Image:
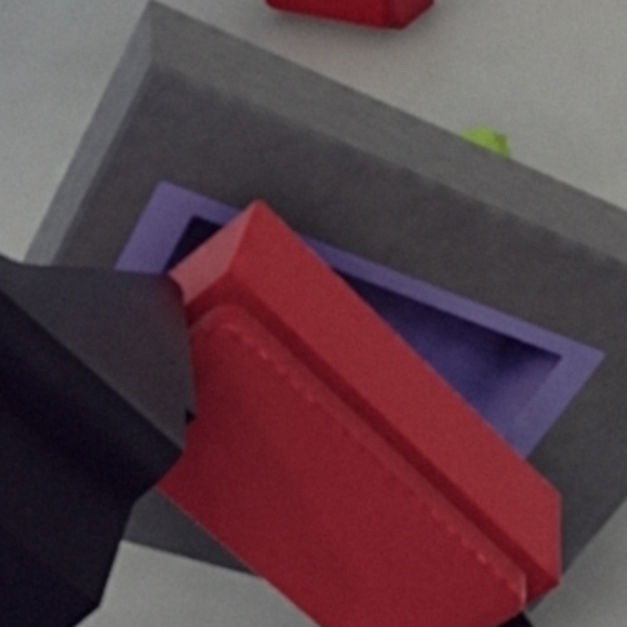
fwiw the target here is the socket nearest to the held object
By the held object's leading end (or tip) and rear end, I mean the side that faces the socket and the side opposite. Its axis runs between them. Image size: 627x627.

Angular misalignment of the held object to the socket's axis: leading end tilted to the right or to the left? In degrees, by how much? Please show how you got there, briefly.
Leading end at (337, 411)
20 mm back along its center line: (317, 499)
If it were straight, that would be at (356, 507)
The difference has a component of 36.5 px to the left
At about 7.52 px/mm, that's 36.5 / 7.52 = 4.9 mm
Its rear end leans asin(4.9 / 20) = 14° that way, so its leading end points to the right
Answer: 14 degrees right
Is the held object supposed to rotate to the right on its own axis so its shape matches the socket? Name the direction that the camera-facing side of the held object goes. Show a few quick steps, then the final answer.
Across its leading end, its midline runs from (180, 263) to (480, 544)
Matched to the socket, that would run from (141, 308) to (523, 508)
So it's rolled about 18° to the right
Answer: no
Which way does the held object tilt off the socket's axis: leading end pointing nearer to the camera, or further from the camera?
further
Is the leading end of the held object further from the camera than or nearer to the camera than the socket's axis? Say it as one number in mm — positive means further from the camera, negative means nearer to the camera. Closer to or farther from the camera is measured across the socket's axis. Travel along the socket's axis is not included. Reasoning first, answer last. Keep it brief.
Leading end at (337, 411), socket at (338, 368)
Gap along the axis ≈ 14.0 mm
Pushed straight in, it lands at (326, 352)
Its miss has a component of 17.7 px nearer to the camera
Scale that way ≈ 5.06 px/mm
Offset = 17.7 / 5.06 = 3.5 mm
Answer: -3.5
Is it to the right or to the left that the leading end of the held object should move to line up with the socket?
right
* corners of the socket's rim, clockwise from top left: (192, 213), (564, 356), (458, 495), (101, 381)
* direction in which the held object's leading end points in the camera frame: [0.11, -0.52, 0.85]
